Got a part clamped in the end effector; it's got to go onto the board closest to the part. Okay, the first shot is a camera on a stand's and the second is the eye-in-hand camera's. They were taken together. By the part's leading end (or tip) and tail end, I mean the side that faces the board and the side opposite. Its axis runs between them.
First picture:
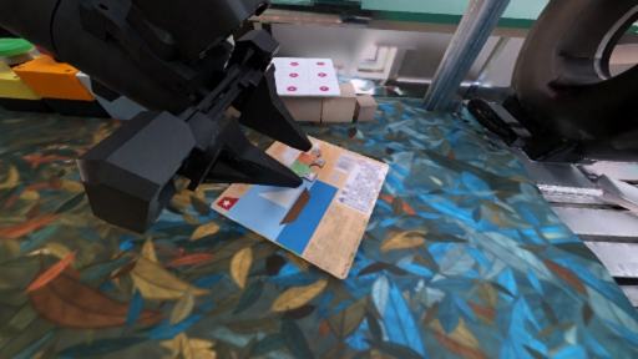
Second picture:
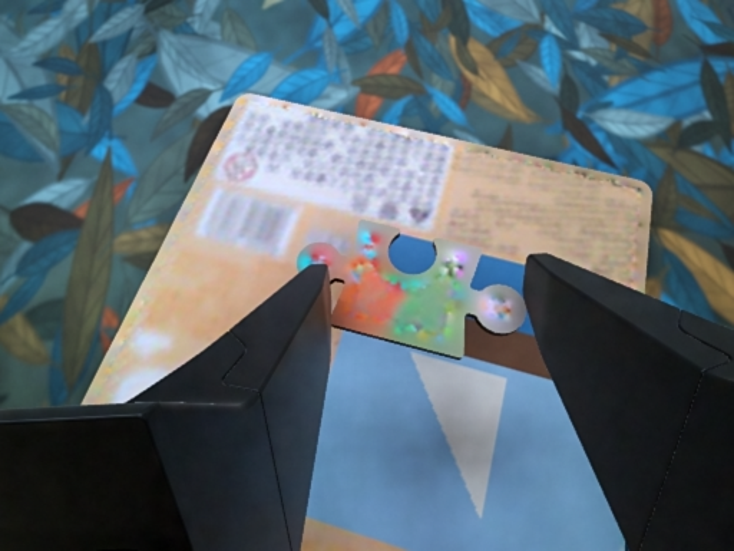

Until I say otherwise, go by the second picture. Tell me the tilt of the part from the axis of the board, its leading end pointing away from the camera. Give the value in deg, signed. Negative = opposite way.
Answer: 2

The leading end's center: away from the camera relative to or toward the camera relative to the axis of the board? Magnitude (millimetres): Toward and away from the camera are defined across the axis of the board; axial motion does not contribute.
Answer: Toward, 0.3 mm

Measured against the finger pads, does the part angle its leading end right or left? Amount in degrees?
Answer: Hard to tell from this view: probably between 14° left and 18° right. A closer look or another angle would help.
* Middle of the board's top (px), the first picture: (308, 183)
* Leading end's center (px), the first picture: (306, 167)
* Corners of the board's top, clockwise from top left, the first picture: (208, 206), (288, 128), (390, 165), (345, 281)
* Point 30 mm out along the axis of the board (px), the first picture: (309, 165)
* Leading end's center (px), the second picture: (408, 288)
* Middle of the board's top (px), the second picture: (378, 328)
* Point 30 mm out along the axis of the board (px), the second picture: (379, 289)
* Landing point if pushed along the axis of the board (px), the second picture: (401, 332)
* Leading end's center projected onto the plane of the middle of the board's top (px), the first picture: (306, 188)
